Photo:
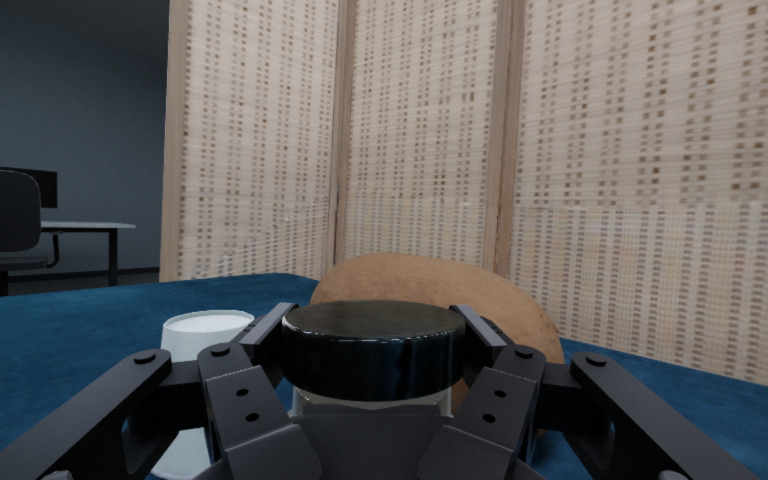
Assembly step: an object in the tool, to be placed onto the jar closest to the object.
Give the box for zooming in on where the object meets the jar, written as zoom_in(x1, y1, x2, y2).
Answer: zoom_in(240, 180, 540, 480)
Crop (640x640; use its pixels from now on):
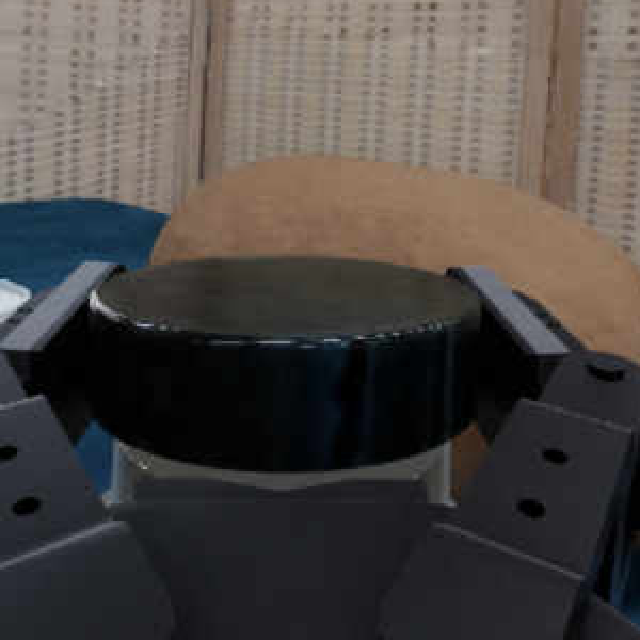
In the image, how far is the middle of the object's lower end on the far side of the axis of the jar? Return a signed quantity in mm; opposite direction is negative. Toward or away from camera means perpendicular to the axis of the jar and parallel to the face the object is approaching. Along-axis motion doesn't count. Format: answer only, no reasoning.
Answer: -3.3
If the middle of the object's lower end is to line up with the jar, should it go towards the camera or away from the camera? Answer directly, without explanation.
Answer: away
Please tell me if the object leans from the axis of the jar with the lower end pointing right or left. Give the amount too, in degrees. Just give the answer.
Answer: right, 1 degree
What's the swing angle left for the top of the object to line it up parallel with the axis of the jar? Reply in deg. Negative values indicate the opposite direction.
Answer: -1
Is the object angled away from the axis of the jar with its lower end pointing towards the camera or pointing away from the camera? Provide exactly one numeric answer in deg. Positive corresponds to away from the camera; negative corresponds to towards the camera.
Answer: -3
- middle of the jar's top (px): (284, 414)
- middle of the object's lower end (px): (284, 388)
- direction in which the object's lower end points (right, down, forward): [-0.02, 1.00, 0.01]
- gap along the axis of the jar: 6.0 mm
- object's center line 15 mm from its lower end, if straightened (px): (288, 301)
